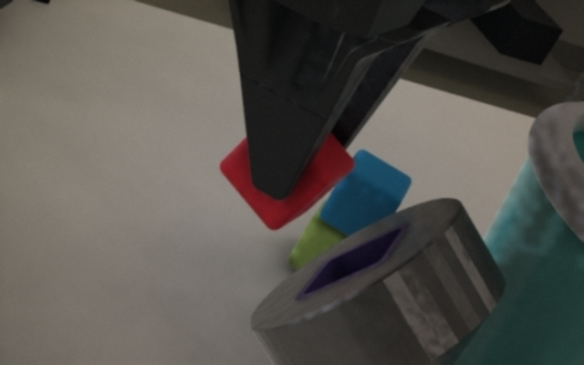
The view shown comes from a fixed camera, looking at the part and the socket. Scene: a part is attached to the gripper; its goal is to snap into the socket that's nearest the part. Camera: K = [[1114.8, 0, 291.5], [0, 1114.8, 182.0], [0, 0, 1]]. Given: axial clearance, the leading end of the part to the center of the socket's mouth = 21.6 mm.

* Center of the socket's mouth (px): [353, 260]
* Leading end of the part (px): [316, 199]
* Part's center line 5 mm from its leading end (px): [305, 186]
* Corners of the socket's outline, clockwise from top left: [329, 260], [403, 226], [379, 261], [301, 296]
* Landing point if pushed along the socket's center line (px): [352, 260]
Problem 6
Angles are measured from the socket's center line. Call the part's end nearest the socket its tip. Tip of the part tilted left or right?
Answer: Right
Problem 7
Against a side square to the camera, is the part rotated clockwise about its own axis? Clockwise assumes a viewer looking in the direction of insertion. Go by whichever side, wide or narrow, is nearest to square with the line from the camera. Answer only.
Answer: Yes
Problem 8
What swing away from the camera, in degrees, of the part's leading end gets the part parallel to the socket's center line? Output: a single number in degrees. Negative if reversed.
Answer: 13
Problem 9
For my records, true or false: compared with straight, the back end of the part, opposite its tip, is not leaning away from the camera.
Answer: False
